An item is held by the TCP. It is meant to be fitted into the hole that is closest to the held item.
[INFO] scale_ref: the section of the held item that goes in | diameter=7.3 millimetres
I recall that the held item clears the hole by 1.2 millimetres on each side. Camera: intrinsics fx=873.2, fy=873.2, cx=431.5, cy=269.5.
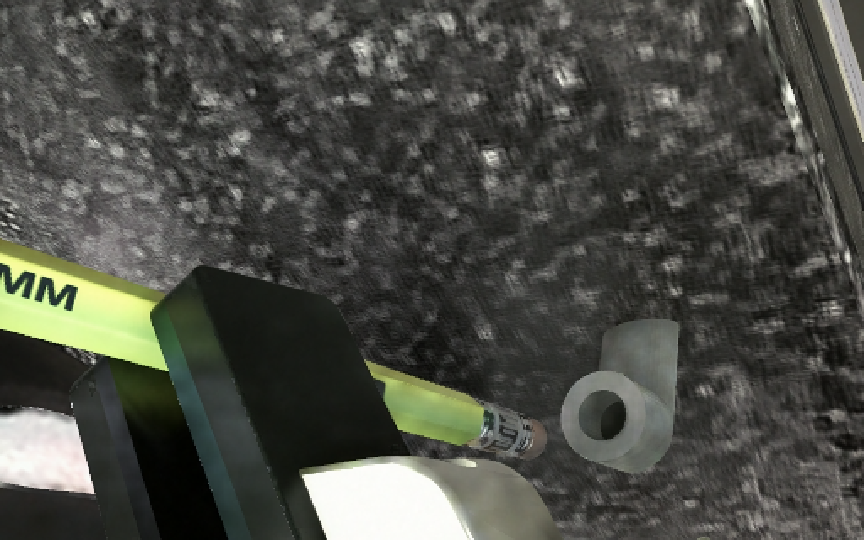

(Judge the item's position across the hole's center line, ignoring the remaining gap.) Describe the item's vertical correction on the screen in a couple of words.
Move it up
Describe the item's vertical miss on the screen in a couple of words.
Too far down
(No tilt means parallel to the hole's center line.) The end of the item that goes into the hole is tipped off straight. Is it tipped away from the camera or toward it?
toward
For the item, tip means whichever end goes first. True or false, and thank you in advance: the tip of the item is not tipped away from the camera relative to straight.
True
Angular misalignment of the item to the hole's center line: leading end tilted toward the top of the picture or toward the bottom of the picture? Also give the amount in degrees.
up, 1°
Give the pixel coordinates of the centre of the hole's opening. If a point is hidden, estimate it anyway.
[602, 415]
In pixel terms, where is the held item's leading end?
[530, 439]
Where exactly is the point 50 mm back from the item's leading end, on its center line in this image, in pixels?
[323, 378]
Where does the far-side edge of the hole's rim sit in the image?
[580, 406]
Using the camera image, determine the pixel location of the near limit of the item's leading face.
[546, 446]
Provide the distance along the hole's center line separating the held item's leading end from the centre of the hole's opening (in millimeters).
23.9 mm
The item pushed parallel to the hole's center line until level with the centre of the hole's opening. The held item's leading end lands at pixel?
[589, 459]
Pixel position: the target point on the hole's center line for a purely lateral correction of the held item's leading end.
[544, 389]
